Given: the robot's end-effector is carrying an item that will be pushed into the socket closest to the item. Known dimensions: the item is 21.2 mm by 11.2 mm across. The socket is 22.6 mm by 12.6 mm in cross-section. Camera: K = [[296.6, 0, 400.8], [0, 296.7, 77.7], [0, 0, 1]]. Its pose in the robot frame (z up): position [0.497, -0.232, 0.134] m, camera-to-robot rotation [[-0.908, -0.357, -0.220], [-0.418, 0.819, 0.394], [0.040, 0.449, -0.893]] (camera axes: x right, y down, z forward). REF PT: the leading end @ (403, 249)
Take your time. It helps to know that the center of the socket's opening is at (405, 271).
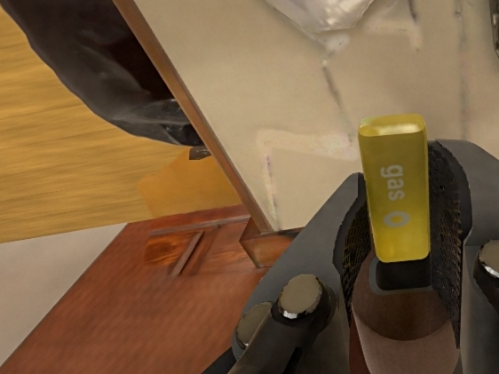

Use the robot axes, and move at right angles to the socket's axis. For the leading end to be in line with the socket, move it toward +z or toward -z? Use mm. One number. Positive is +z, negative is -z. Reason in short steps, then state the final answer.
Move to the right ≈ 0.0 mm, along [-0.88, -0.47, -0.05]
Move further from the camera ≈ -6.6 mm, along [0.04, 0.02, -1.00]
z: 0.0 × -0.05 + -6.6 × -1.0 = 6.6 mm
Answer: 6.6
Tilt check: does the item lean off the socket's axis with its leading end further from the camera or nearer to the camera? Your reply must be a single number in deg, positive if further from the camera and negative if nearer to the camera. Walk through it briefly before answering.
Leading end at (403, 249)
50 mm back along its center line: (394, 150)
If it were straight, that would be at (393, 151)
The difference has a component of 0.7 px further from the camera
At about 2.08 px/mm, that's 0.7 / 2.08 = 0.3 mm
Its tail end leans asin(0.3 / 50) = 0° that way
Answer: 0
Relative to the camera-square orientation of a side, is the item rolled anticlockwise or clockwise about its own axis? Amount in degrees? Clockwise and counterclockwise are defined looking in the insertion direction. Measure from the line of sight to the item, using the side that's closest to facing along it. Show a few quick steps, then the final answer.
Across its leading end, its midline runs from (377, 252) to (428, 247)
Square to the camera, that would run from (377, 252) to (428, 246)
So it's rolled about 1° clockwise
Answer: clockwise, 1 degree
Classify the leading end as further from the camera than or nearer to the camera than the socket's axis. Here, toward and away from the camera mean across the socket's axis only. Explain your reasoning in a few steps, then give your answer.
Leading end at (403, 249), socket at (405, 271)
Gap along the axis ≈ 3.0 mm
Pushed straight in, it lands at (403, 254)
Its miss has a component of 16.9 px further from the camera
Scale that way ≈ 2.56 px/mm
Offset = 16.9 / 2.56 = 6.6 mm
Answer: further
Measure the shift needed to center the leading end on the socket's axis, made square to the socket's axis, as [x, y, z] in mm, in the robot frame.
[-0.3, -0.1, 6.6]
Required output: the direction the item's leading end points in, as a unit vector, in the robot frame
[-0.47, 0.88, 0.01]
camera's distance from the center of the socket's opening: 13.5 cm
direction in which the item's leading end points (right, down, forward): [0.06, 0.89, 0.44]
